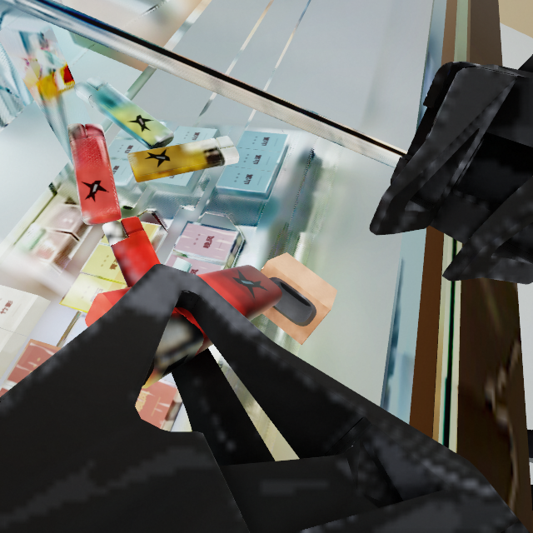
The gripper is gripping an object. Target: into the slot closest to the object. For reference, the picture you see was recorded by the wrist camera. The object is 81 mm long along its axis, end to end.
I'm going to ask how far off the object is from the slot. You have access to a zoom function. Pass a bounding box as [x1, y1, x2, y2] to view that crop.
[140, 170, 360, 390]
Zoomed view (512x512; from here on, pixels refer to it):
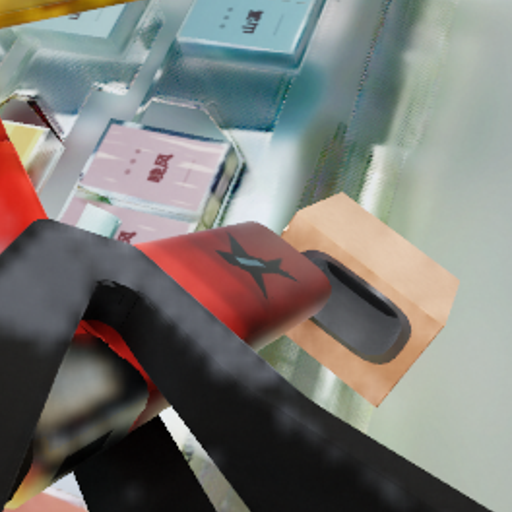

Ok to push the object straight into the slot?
Not yet. Tilt the object's tail end 4° right and 3° down in the image, pivoting on its leading end. Shift the object 9.2 mm right and 11.7 mm down in the image. Then slide it straight in.
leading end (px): [283, 266]
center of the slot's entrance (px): [345, 306]
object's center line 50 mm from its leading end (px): [138, 322]
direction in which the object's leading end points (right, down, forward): [0.37, -0.09, 0.93]
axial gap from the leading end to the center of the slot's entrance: 14.8 mm
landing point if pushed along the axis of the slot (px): [305, 252]
